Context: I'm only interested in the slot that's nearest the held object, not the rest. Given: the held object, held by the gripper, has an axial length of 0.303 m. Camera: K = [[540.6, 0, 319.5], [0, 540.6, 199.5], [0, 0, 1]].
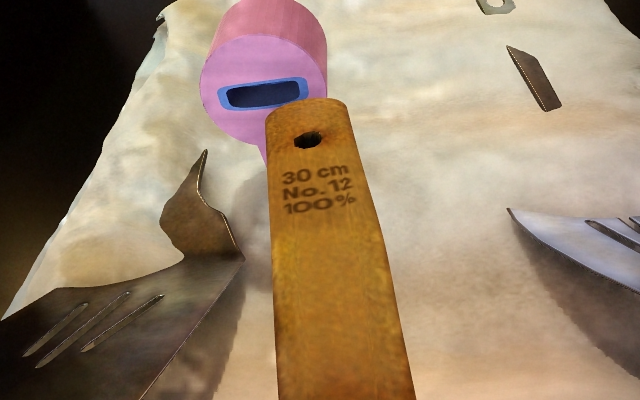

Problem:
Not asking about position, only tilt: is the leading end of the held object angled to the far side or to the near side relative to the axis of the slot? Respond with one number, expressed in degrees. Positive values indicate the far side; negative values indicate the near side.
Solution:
+3
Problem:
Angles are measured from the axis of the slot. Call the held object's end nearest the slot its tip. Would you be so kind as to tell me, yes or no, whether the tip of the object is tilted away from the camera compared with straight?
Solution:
Yes
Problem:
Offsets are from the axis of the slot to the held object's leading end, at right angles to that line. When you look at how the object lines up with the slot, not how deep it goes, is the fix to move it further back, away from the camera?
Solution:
Yes
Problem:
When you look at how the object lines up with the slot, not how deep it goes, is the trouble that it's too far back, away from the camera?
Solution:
No
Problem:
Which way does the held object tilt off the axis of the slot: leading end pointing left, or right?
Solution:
Left
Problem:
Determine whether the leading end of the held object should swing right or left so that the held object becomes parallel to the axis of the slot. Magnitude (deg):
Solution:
6° right
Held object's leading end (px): (305, 109)
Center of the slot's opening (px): (263, 95)
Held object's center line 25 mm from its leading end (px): (313, 161)
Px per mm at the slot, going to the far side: 2.8
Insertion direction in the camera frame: [0.01, -0.66, 0.75]
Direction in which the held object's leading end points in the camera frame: [-0.10, -0.63, 0.77]
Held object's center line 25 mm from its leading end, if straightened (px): (302, 165)
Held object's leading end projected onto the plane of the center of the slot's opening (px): (306, 74)
